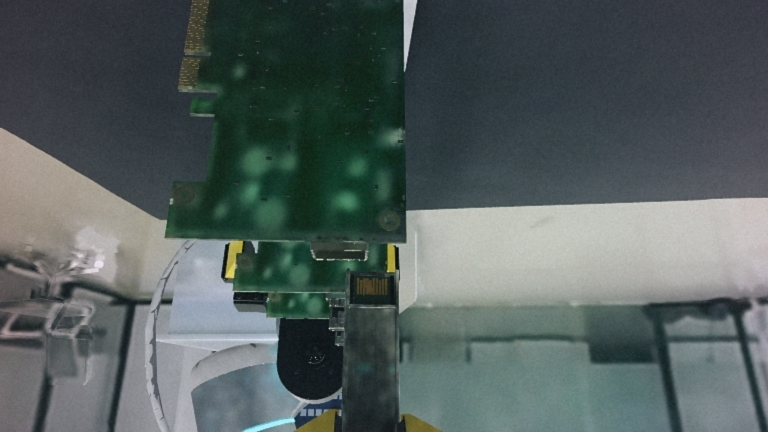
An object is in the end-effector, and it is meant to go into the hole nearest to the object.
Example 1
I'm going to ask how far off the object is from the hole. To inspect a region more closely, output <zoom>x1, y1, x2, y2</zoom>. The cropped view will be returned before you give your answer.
<zoom>250, 162, 520, 432</zoom>
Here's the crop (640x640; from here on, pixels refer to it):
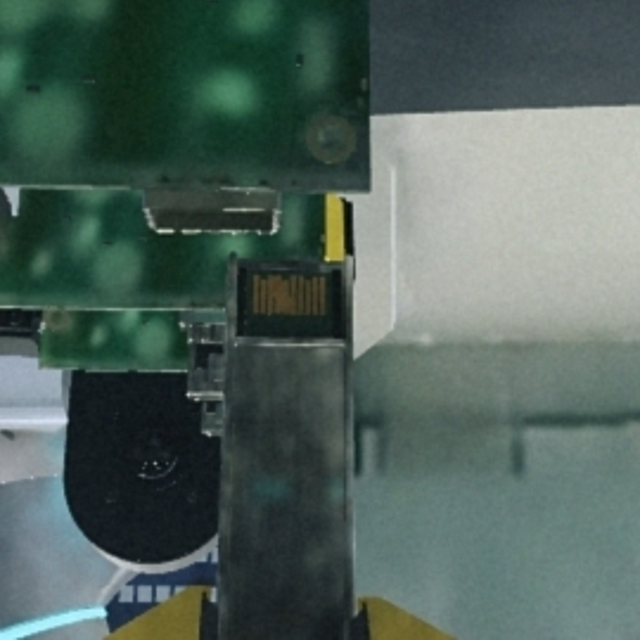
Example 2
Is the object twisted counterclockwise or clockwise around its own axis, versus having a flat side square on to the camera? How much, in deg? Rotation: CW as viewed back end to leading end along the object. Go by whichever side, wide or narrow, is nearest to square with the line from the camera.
clockwise, 4 degrees
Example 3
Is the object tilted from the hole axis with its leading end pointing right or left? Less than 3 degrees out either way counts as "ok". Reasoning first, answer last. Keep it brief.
Leading end at [288, 256]
30 mm back along its center line: [285, 542]
If it were straight, that would be at [285, 542]
The difference has a component of 0.4 px left
At about 9.73 px/mm, that's 0.4 / 9.73 = 0.0 mm
Its back end leans asin(0.0 / 30) = 0° that way
=> ok
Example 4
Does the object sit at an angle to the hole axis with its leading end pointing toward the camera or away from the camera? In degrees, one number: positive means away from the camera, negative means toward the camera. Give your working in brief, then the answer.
If it were straight, the object would be seen about 77° from end-on
It's seen about 77° from end-on
Its back end leans 77 - 77 = 0°
=> 0
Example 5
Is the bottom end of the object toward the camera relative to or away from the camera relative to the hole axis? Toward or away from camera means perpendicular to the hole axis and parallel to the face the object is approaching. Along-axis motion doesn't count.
toward
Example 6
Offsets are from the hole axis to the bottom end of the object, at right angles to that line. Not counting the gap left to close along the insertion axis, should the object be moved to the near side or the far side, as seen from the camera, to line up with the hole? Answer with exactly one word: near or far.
far
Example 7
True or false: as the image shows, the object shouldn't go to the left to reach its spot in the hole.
False
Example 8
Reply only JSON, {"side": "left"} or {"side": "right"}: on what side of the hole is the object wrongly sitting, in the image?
{"side": "right"}
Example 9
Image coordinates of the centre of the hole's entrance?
[213, 220]
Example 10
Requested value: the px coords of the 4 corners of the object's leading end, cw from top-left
[228, 245], [354, 248], [345, 266], [226, 263]
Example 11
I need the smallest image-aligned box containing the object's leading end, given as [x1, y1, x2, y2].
[226, 245, 354, 266]
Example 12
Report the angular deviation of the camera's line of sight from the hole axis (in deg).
75 degrees
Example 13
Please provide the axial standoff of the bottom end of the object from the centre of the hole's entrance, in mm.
5.1 mm
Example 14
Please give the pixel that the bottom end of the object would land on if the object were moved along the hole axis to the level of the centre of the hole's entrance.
[289, 211]
